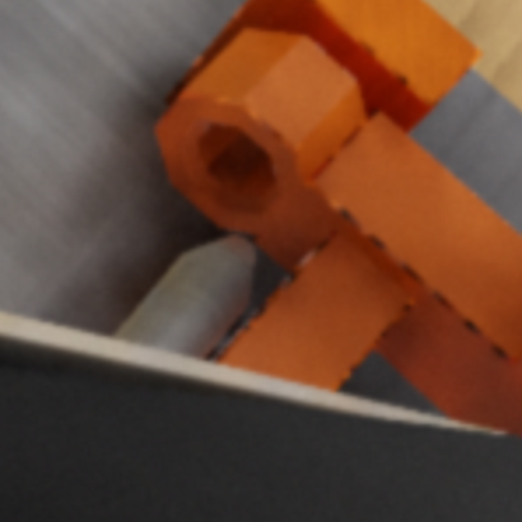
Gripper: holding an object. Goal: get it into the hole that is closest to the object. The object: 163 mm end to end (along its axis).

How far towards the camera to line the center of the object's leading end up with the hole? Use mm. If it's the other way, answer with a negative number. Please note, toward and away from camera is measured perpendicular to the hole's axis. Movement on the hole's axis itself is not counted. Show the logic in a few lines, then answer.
Leading end at (240, 248), hole at (229, 166)
Gap along the axis ≈ 7.3 mm
Pushed straight in, it lands at (293, 192)
Its miss has a component of 24.1 px nearer to the camera
Scale that way ≈ 8.51 px/mm
Offset = 24.1 / 8.51 = 2.8 mm
Final answer: -2.8

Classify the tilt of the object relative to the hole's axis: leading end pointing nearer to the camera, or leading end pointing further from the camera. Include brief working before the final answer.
If it were straight, the object would be seen about 52° from end-on
It's seen about 40° from end-on
Its tail end leans 52 - 40 = 12° nearer to the camera, so its leading end points further from the camera
Final answer: Further

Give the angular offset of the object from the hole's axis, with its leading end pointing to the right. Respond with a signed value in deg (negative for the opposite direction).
-2
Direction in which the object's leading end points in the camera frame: [0.56, -0.54, 0.63]
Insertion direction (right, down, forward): [0.65, -0.61, 0.45]
